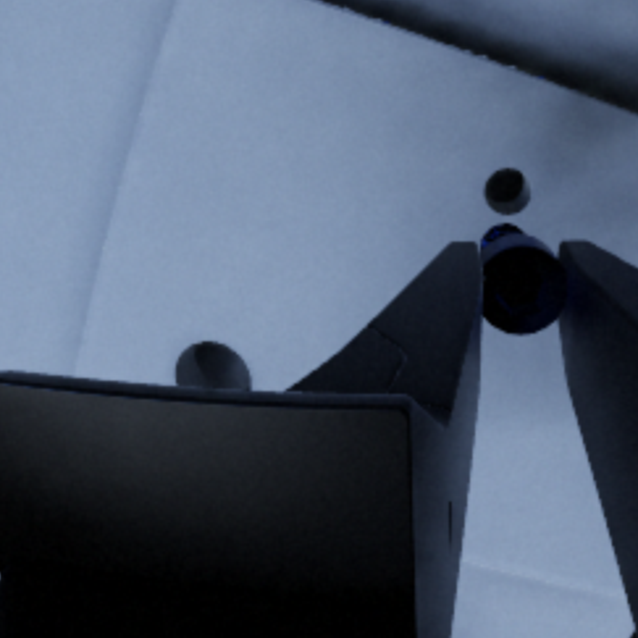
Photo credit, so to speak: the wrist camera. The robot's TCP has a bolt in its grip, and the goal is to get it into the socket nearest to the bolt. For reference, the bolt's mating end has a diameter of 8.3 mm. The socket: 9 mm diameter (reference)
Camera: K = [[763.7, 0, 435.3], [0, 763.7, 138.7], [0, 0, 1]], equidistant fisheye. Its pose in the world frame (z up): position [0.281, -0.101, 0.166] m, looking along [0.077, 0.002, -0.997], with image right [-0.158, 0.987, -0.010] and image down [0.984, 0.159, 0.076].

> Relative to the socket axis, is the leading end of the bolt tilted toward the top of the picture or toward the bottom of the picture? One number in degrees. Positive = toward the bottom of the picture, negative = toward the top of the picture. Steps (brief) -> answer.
Leading end at (504, 246)
20 mm back along its center line: (516, 275)
If it were straight, that would be at (514, 275)
The difference has a component of 0.3 px toward the bottom of the picture
At about 6.6 px/mm, that's 0.3 / 6.6 = 0.0 mm
Its tail end leans asin(0.0 / 20) = 0° that way
Final answer: 0
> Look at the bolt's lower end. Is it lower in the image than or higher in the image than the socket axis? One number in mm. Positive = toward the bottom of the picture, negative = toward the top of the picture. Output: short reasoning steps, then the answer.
Leading end at (504, 246), socket at (508, 191)
Gap along the axis ≈ 17.7 mm
Pushed straight in, it lands at (497, 226)
Its miss has a component of 35.2 px toward the bottom of the picture
Scale that way ≈ 5.09 px/mm
Offset = 35.2 / 5.09 = 6.9 mm
Final answer: 6.9
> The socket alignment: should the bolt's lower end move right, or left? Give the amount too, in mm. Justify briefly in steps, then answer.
Leading end at (504, 246), socket at (508, 191)
Gap along the axis ≈ 17.7 mm
Pushed straight in, it lands at (497, 226)
Its miss has a component of 10.9 px left
Scale that way ≈ 5.14 px/mm
Offset = 10.9 / 5.14 = 2.1 mm
Final answer: 2.1 mm right
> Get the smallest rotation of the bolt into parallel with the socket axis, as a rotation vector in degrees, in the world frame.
[1, 0, 0]
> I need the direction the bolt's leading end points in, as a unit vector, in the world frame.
[0.00, -0.01, -1.00]
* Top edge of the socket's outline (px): (508, 168)
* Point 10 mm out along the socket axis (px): (513, 199)
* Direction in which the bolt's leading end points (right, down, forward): [0.00, -0.08, 1.00]
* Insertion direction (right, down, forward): [0.01, -0.08, 1.00]
